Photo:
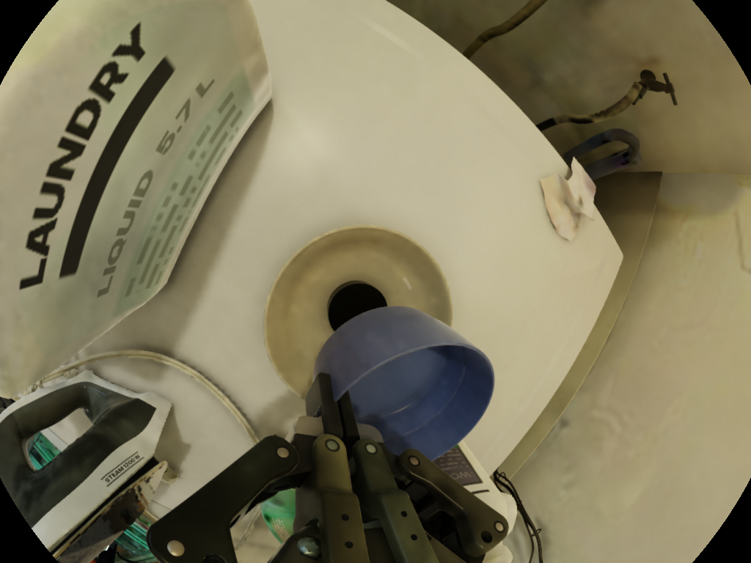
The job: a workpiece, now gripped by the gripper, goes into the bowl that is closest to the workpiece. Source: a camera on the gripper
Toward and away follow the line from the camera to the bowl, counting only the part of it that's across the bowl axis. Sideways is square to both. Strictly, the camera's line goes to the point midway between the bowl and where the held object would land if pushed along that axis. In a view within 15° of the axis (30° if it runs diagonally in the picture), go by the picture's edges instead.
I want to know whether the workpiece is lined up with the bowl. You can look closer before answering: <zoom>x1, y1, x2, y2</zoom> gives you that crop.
<zoom>140, 130, 540, 530</zoom>
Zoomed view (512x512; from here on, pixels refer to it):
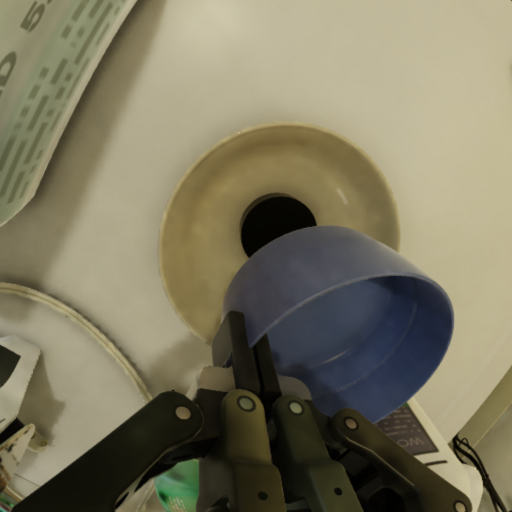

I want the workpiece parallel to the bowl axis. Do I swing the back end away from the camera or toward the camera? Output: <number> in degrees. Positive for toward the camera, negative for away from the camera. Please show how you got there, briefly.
If it were straight, the workpiece would be seen about 31° from end-on
It's seen about 43° from end-on
Its back end leans 43 - 31 = 12° away from the camera, so its leading end points toward the camera
Answer: 12

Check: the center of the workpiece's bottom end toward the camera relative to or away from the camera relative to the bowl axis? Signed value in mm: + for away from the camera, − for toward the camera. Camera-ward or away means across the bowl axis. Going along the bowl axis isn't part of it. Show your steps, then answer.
Leading end at (311, 304), bowl at (287, 254)
Gap along the axis ≈ 17.6 mm
Pushed straight in, it lands at (302, 290)
Its miss has a component of 38.5 px away from the camera
Scale that way ≈ 1.62 px/mm
Offset = 38.5 / 1.62 = 23.8 mm
Answer: 23.8
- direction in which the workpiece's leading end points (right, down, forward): [-0.33, -0.35, 0.88]
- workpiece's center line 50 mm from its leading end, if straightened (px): (343, 357)
